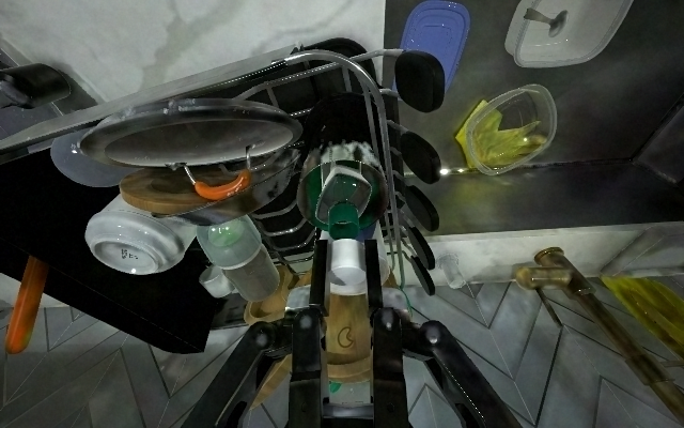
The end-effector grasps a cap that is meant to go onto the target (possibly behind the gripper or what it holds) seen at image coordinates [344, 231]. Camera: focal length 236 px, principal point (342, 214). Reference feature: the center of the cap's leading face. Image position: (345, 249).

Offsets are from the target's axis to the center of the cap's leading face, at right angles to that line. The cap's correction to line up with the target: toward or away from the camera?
Toward
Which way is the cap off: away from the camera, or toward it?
away
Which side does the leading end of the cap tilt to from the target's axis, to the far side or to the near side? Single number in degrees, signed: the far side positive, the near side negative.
-6
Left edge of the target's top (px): (328, 232)
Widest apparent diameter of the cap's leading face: 38 px
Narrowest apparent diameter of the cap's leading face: 21 px
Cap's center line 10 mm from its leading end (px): (346, 264)
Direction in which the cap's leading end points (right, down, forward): [-0.01, -0.74, 0.67]
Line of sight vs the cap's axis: 56°
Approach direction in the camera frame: [-0.03, -0.66, 0.75]
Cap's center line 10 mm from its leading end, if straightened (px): (346, 263)
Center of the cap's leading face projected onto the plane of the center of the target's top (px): (344, 234)
